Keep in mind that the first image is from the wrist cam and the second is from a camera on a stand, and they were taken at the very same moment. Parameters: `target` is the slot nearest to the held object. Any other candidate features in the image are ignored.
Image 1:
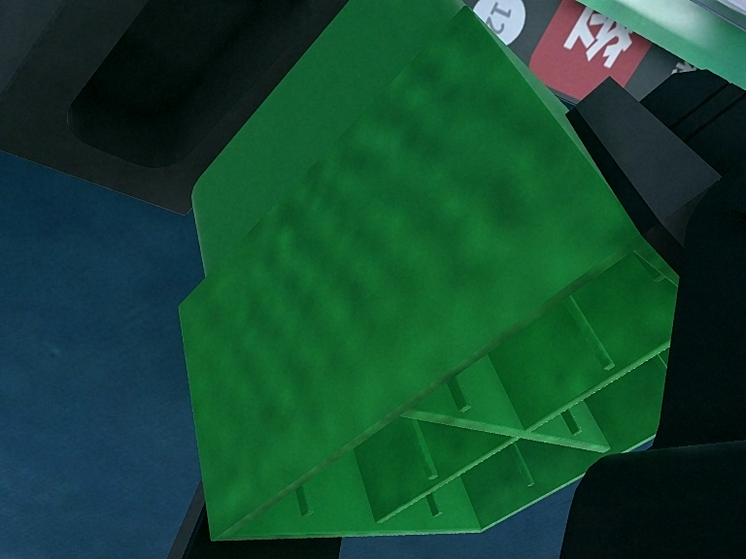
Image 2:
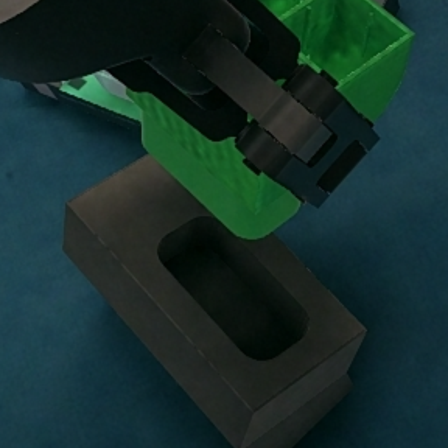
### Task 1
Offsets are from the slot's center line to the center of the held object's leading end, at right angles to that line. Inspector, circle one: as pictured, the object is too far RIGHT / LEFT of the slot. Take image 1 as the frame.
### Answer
Right

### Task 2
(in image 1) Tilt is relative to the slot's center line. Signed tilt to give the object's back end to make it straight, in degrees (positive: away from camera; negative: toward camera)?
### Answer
+5°

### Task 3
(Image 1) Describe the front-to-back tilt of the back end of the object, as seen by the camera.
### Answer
Leaning toward the camera

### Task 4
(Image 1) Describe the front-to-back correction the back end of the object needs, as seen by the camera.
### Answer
Leaning away from the camera

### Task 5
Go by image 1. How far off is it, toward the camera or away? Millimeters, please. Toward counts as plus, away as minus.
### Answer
+8.2 mm

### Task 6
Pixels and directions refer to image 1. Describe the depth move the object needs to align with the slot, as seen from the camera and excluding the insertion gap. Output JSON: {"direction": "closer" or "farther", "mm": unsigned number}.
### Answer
{"direction": "farther", "mm": 8.2}

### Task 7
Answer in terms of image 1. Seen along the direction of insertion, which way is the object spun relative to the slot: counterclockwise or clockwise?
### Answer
It's spun counterclockwise.

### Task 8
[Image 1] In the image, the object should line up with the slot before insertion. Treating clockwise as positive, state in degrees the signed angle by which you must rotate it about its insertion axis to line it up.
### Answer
+2°
